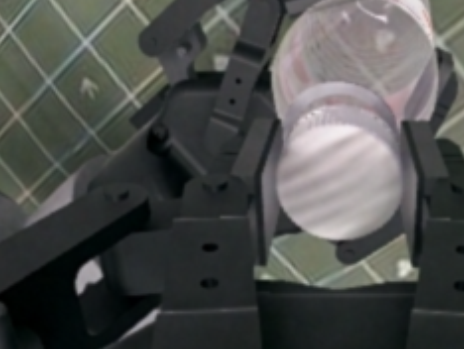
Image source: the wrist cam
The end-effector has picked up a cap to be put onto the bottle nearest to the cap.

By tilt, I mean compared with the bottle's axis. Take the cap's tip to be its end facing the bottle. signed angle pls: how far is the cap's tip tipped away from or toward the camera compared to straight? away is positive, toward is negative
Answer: +6°
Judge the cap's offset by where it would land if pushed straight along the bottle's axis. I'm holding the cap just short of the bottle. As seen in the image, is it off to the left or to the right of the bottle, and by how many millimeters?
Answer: To the right, 1.9 mm
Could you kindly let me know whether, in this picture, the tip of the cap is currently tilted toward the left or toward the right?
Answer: The tip is tilted toward the left.
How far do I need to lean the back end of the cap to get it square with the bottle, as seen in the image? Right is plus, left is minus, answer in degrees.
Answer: -4°
